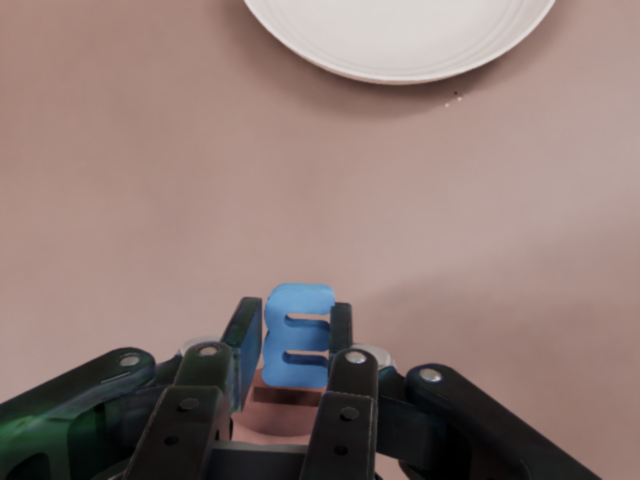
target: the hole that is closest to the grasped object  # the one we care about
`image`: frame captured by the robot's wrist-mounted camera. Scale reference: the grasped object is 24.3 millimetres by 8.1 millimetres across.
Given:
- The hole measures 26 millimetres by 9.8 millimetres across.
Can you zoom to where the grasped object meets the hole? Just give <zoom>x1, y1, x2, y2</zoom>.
<zoom>220, 250, 410, 440</zoom>
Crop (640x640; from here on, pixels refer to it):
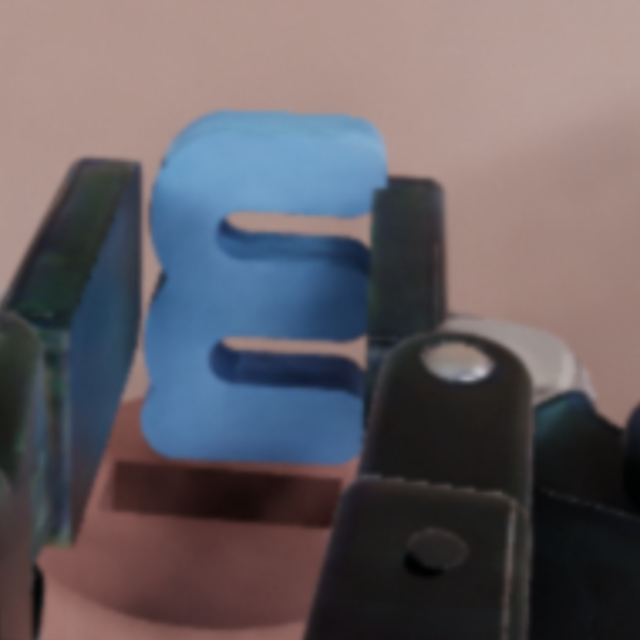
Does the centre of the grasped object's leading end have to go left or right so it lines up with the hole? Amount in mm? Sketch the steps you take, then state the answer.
Leading end at (253, 445), hole at (222, 494)
Gap along the axis ≈ 7.0 mm
Pushed straight in, it lands at (250, 503)
Its miss has a component of 27.5 px right
Scale that way ≈ 9.16 px/mm
Offset = 27.5 / 9.16 = 3.0 mm
Answer: Left, 3.0 mm
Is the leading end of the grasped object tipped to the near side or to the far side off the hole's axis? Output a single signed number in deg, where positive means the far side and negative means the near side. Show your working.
If it were straight, the grasped object would be seen about 59° from end-on
It's seen about 61° from end-on
Its tail end leans 61 - 59 = 2° to the far side, so its leading end points to the near side
Answer: -2
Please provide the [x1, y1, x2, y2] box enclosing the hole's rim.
[96, 460, 342, 530]
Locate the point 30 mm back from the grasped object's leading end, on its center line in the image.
(270, 182)
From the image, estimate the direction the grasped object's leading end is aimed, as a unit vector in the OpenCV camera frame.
[-0.07, 0.98, 0.21]
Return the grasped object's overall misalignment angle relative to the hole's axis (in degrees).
2 degrees
